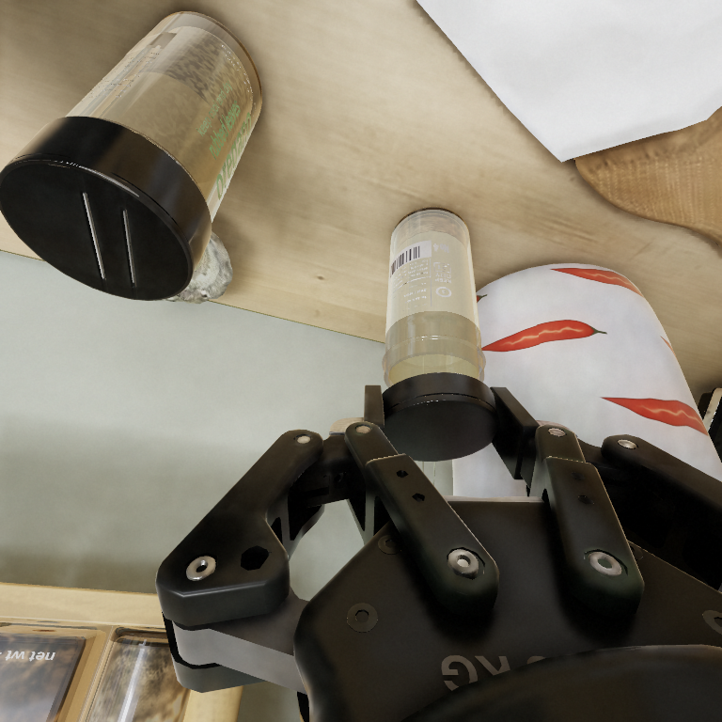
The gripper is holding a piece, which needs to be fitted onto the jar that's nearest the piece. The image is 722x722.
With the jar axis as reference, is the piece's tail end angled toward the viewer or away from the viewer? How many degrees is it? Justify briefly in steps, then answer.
If it were straight, the piece would be seen about 64° from end-on
It's seen about 57° from end-on
Its tail end leans 64 - 57 = 7° toward the viewer, so its leading end points away from the viewer
Answer: Toward, 7 deg
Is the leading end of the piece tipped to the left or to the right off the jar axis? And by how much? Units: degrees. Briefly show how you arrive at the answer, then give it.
Leading end at x=433, y=408
10 mm back along its center line: x=436, y=428
If it were straight, that would be at x=434, y=430
The difference has a component of 2.3 px to the right
At about 2.45 px/mm, that's 2.3 / 2.45 = 0.9 mm
Its tail end leans asin(0.9 / 10) = 5° that way, so its leading end points to the left
Answer: Left, 5 deg
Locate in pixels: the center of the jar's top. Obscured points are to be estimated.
x=433, y=379
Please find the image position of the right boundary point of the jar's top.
x=484, y=378
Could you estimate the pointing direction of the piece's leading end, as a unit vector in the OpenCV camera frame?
[0.01, -0.76, 0.65]
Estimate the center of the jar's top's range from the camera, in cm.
17.8 cm
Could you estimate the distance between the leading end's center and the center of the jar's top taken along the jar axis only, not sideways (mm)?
16.4 mm
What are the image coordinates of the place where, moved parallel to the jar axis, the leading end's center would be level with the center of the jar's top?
x=432, y=375
